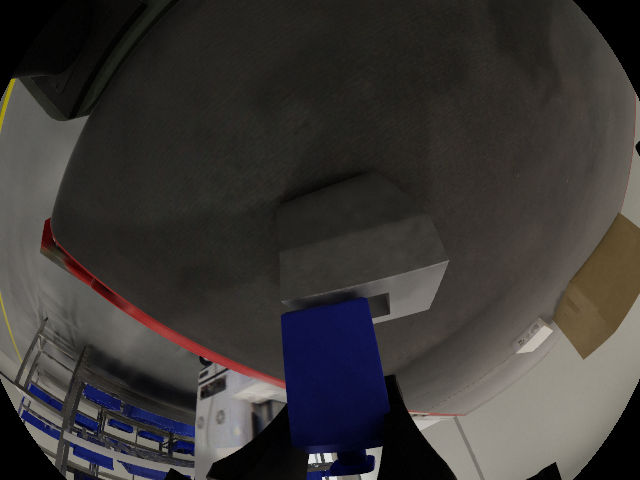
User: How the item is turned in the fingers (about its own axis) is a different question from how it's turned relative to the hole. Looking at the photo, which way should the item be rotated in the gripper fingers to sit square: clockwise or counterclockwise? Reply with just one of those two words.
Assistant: counterclockwise
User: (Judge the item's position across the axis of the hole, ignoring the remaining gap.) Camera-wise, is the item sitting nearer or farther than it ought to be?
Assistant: nearer
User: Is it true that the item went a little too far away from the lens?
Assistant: No
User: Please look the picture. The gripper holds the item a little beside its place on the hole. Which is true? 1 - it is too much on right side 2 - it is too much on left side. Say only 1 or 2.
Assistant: 2
